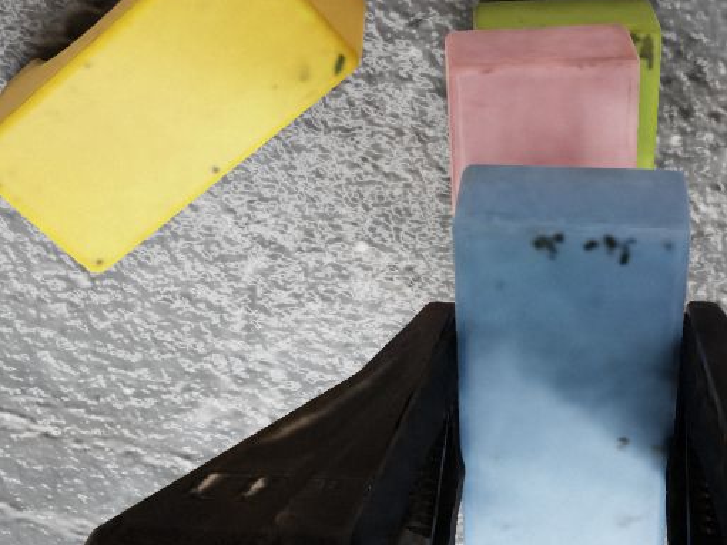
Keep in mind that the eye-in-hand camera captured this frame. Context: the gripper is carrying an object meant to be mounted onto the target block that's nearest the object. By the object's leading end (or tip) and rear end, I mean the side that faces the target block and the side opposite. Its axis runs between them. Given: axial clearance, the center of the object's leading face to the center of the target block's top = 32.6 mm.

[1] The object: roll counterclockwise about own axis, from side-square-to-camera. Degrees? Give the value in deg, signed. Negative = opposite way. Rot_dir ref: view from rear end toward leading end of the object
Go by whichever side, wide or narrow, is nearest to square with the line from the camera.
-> 1
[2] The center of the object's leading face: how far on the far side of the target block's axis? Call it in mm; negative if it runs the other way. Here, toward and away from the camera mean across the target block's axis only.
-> 0
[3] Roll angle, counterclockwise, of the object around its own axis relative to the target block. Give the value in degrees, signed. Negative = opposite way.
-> -1
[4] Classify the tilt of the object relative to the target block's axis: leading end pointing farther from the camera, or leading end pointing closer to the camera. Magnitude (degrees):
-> 0 degrees
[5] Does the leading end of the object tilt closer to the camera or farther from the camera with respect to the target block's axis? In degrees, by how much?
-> 0 degrees
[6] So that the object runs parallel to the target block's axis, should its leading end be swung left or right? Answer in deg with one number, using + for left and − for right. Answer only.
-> 9
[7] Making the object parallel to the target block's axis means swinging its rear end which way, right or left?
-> Right
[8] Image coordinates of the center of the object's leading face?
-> (569, 351)
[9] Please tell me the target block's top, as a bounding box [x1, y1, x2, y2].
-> [446, 56, 642, 391]
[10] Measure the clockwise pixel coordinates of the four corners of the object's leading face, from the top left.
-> (461, 159), (686, 165), (658, 511), (472, 503)
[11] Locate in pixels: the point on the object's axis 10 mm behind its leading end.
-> (566, 396)
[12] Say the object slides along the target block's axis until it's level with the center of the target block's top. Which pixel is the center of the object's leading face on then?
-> (546, 235)
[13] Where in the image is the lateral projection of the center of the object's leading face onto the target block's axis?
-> (568, 352)
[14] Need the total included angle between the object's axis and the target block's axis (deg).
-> 9
